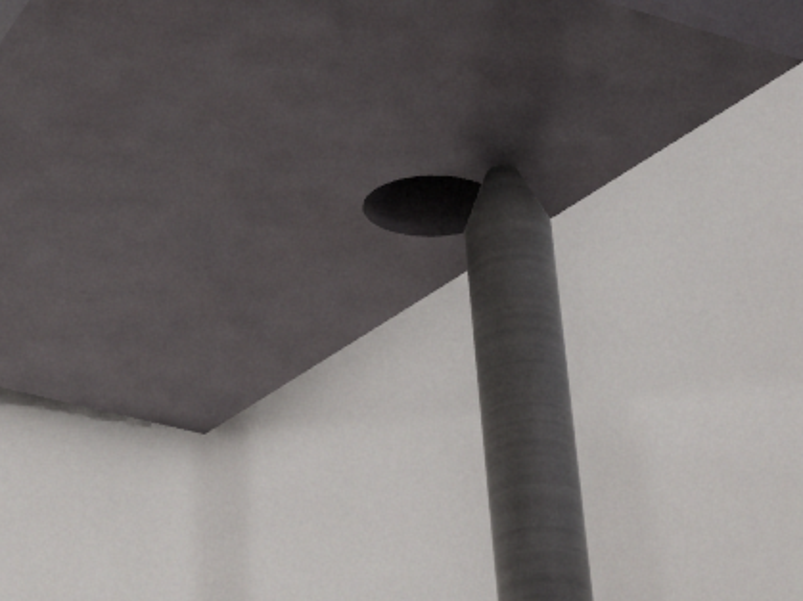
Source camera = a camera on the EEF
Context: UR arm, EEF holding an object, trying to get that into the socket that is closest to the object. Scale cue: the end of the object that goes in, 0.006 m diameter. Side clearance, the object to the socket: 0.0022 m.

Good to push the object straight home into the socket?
No. Tilt the object's rear end 5.9 degrees left, pivoting on its leading end. Shift the object 0.0050 m left and 0.0067 m farther from the camera. Then push it straight in.
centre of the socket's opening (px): (430, 207)
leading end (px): (501, 169)
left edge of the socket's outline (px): (362, 208)
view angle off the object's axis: 60.1 degrees
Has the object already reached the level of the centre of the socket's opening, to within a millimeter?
yes
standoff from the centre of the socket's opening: 0.0004 m
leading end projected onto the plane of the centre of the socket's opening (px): (501, 163)
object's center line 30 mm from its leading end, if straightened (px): (491, 553)
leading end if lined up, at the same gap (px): (430, 211)
